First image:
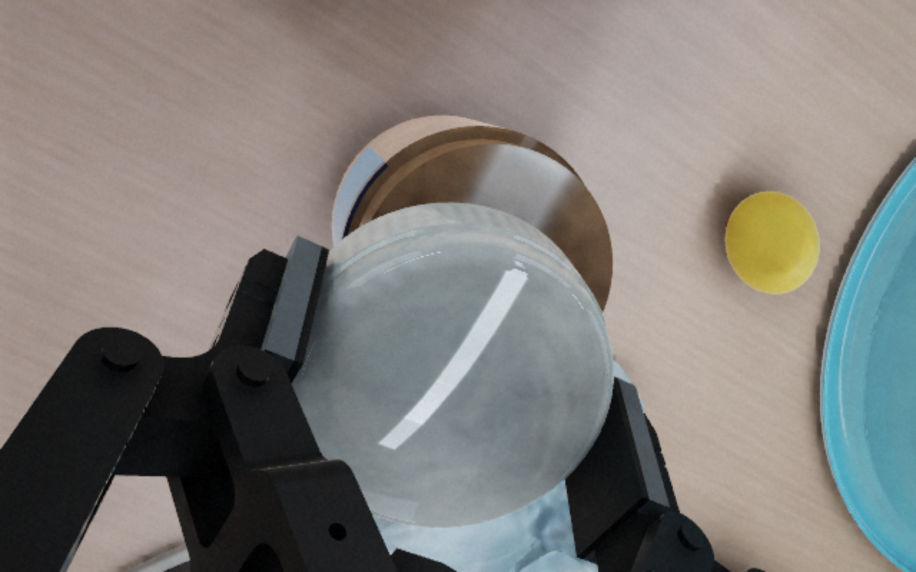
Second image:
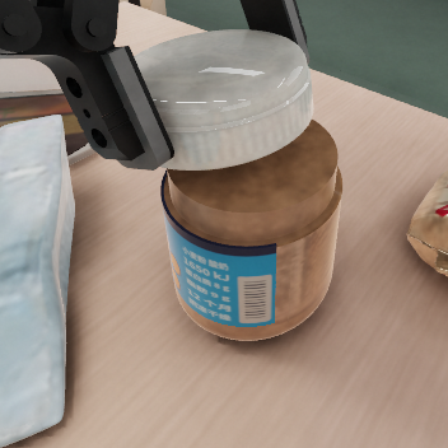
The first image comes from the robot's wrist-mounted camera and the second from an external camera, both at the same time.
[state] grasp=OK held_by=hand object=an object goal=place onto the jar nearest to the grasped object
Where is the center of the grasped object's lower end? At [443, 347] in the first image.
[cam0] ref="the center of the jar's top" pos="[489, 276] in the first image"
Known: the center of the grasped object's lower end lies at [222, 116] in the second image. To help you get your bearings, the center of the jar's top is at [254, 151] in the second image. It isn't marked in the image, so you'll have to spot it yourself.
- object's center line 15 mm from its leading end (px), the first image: [451, 380]
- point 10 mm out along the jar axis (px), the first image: [499, 288]
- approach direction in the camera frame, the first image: [-0.20, -0.26, 0.94]
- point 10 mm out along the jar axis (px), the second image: [254, 129]
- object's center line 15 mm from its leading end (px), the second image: [216, 81]
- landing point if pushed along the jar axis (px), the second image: [223, 128]
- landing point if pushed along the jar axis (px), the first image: [438, 339]

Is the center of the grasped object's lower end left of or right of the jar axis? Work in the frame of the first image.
left

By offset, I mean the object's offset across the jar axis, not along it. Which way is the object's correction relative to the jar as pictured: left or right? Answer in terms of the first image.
Right

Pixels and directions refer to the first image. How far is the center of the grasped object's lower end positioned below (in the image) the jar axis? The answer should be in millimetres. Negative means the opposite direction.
14.7

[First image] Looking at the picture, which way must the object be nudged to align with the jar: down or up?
Up

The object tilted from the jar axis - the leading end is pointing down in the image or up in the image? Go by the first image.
up

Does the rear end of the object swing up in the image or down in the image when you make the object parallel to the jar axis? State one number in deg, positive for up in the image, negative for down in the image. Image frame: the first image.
7.8

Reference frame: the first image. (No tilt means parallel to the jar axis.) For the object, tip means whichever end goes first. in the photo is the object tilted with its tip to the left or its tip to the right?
right

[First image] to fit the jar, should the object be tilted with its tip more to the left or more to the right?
left

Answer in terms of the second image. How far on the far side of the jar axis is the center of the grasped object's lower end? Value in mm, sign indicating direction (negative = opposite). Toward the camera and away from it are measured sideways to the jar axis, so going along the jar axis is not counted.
15.3

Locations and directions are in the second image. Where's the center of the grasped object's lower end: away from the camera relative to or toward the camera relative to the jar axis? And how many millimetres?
15.3 mm away

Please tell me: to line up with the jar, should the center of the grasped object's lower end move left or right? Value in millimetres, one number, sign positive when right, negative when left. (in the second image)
11.4

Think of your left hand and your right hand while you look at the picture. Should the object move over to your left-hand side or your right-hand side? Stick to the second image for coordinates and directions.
It should move over to the right-hand side.
